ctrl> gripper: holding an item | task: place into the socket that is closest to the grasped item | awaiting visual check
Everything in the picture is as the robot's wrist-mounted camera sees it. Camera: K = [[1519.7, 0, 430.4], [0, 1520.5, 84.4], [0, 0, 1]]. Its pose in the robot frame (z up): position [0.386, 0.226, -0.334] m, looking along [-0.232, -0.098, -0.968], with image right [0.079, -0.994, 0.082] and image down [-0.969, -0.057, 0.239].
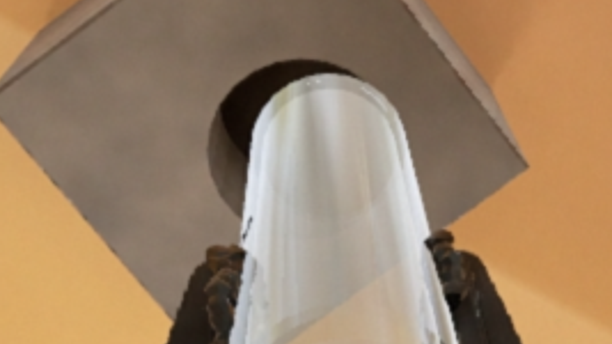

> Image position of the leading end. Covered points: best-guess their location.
[328, 146]
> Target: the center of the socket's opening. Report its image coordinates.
[302, 150]
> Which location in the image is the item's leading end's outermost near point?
[326, 71]
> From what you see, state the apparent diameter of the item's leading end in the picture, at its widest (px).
154
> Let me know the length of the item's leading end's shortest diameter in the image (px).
147
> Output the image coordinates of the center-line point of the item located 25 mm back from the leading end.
[333, 217]
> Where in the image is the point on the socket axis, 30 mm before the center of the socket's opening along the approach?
[302, 242]
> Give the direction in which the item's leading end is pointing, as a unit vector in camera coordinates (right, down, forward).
[-0.08, -0.23, 0.97]
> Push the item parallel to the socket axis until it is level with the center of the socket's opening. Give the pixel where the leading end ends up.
[328, 145]
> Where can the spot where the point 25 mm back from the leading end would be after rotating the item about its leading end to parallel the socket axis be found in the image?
[333, 219]
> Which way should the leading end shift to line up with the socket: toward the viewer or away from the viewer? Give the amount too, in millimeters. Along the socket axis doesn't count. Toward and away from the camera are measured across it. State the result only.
0.5 mm away
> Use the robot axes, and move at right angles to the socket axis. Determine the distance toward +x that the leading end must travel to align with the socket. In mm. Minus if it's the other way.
-0.8
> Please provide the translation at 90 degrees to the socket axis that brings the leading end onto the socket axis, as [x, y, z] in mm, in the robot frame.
[-0.8, 2.9, 0.0]
